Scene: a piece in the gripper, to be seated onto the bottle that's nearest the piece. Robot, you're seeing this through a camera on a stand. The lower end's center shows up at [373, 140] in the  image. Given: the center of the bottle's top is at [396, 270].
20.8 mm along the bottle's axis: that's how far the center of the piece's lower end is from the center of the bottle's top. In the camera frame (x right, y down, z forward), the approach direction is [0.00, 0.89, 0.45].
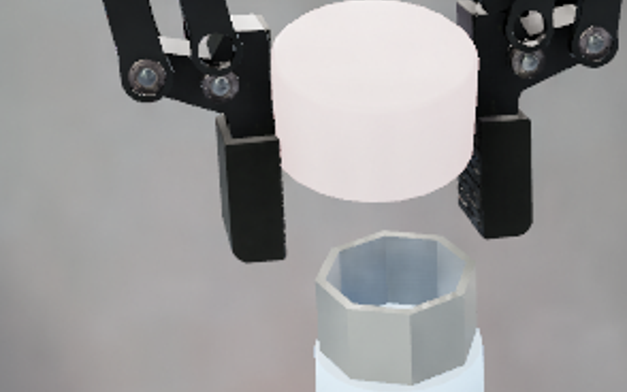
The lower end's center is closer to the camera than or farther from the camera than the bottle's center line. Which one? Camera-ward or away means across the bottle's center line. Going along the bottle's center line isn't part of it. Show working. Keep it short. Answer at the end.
Lower end at [373, 140], bottle at [396, 270]
Gap along the axis ≈ 20.8 mm
Pushed straight on, it lands at [378, 259]
Its miss has a component of 11.8 px farther from the camera
Scale that way ≈ 3.41 px/mm
Offset = 11.8 / 3.41 = 3.5 mm
Answer: Farther

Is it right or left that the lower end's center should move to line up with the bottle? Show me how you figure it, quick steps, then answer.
Lower end at [373, 140], bottle at [396, 270]
Gap along the axis ≈ 20.8 mm
Pushed straight on, it lands at [378, 259]
Its miss has a component of 17.8 px left
Scale that way ≈ 6.54 px/mm
Offset = 17.8 / 6.54 = 2.7 mm
Answer: Right

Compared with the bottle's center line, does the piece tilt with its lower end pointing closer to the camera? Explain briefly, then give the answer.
Lower end at [373, 140]
10 mm back along its center line: [374, 85]
If it were straight, that would be at [370, 79]
The difference has a component of 4.4 px closer to the camera
At about 2.97 px/mm, that's 4.4 / 2.97 = 1.5 mm
Its top leans asin(1.5 / 10) = 9° that way, so its lower end points farther from the camera
Answer: No

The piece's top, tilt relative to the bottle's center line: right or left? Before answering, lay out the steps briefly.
Lower end at [373, 140]
10 mm back along its center line: [374, 85]
If it were straight, that would be at [370, 79]
The difference has a component of 3.5 px right
At about 6.86 px/mm, that's 3.5 / 6.86 = 0.5 mm
Its top leans asin(0.5 / 10) = 3° that way, so its lower end points left
Answer: Right
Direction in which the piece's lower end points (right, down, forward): [-0.06, 0.82, 0.58]
